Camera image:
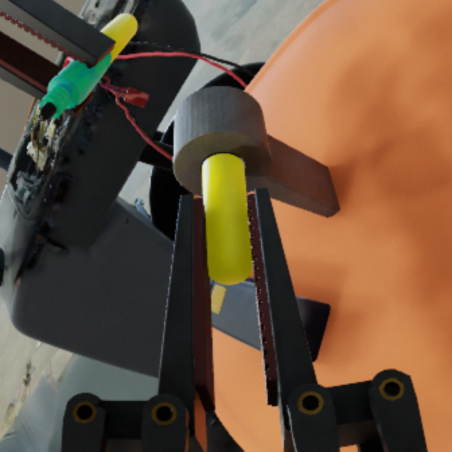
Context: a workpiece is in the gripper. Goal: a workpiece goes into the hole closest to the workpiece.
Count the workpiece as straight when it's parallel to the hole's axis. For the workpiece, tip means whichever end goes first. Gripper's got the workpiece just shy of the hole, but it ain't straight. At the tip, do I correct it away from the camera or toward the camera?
Away
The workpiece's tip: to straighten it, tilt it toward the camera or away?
Away, by 5.1°.
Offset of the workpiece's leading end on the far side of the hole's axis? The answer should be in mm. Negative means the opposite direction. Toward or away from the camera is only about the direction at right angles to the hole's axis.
-5
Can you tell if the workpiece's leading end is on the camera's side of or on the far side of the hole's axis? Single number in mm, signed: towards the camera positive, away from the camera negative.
5
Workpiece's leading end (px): (222, 166)
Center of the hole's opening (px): (222, 167)
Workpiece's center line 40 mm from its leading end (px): (228, 255)
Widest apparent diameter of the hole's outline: 45 px
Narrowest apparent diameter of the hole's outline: 31 px
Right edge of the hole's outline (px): (245, 166)
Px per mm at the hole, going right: 2.5
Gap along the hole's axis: 4 mm
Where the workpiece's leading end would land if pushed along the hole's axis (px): (222, 159)
